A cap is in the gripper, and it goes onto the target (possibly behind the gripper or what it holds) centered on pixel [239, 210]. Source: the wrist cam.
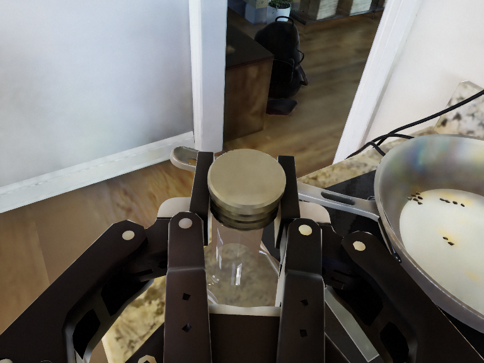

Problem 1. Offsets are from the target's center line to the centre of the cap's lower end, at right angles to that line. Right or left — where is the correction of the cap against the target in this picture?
Left
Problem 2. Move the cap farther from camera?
Yes
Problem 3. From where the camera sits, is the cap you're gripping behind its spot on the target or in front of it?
In front
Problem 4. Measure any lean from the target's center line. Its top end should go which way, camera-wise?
Away from the camera.
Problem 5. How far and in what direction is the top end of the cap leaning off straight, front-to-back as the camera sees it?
5.0° toward the camera
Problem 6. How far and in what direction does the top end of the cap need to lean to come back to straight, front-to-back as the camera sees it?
5.0° away from the camera
